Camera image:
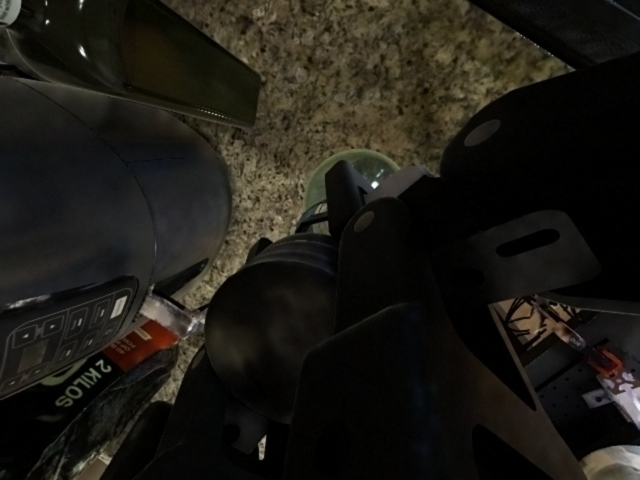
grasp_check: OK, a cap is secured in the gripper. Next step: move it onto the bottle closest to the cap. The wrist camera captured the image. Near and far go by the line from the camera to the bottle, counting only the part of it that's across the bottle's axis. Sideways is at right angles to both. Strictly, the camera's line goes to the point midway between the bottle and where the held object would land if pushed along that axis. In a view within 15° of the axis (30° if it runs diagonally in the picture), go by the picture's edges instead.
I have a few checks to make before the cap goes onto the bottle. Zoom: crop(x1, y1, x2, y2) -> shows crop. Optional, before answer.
crop(160, 140, 410, 390)
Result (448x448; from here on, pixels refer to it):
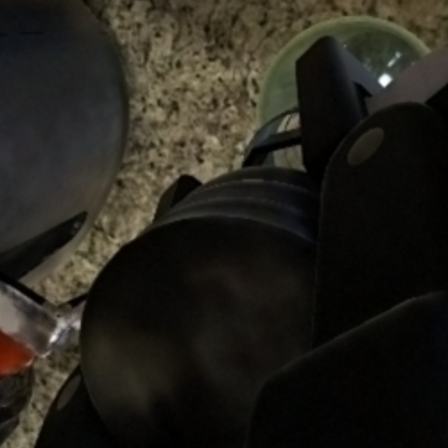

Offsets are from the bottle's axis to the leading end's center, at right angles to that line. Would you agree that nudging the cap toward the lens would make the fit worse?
Yes
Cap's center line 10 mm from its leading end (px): [254, 330]
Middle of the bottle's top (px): [293, 202]
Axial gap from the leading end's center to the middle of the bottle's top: 32.5 mm
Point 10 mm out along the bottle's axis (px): [281, 221]

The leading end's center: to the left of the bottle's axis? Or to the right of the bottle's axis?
Right

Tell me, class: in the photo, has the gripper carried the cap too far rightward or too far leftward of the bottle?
It has carried it too far rightward.
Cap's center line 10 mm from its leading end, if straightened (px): [254, 328]
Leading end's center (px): [276, 284]
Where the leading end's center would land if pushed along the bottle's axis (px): [317, 203]

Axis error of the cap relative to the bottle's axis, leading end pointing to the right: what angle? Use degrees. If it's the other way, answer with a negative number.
-1
